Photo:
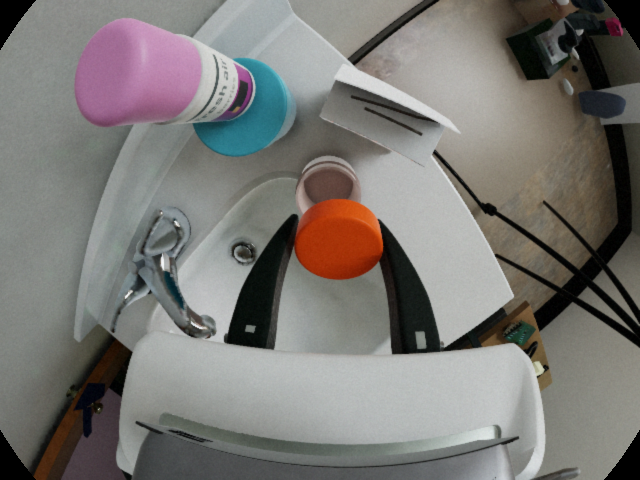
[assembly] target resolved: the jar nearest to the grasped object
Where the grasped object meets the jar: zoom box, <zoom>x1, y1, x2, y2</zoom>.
<zoom>260, 140, 410, 290</zoom>
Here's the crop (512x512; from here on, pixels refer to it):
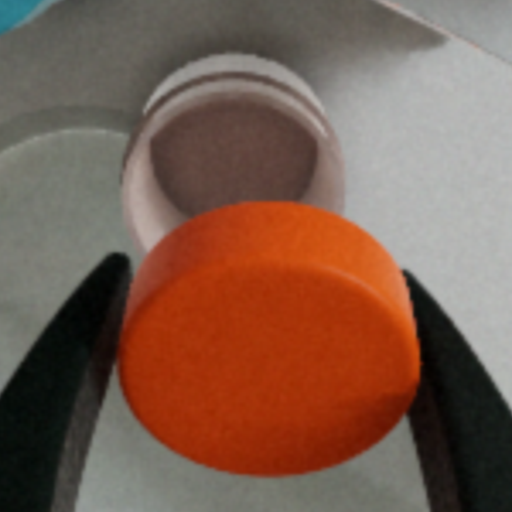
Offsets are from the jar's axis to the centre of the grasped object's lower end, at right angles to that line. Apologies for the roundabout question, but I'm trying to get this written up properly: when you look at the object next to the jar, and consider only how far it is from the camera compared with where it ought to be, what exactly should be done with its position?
Move it closer to the camera
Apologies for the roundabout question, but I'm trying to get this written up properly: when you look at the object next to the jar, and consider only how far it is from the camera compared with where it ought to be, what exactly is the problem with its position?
It's too far from the camera
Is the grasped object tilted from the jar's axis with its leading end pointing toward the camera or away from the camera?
Toward
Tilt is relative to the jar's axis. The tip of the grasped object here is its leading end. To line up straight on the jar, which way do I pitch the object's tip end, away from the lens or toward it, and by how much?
Away from the lens, 16°
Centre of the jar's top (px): (233, 200)
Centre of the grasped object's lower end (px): (268, 320)
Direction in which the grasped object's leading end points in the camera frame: [0.06, -0.66, 0.74]
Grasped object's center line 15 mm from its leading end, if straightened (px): (271, 355)
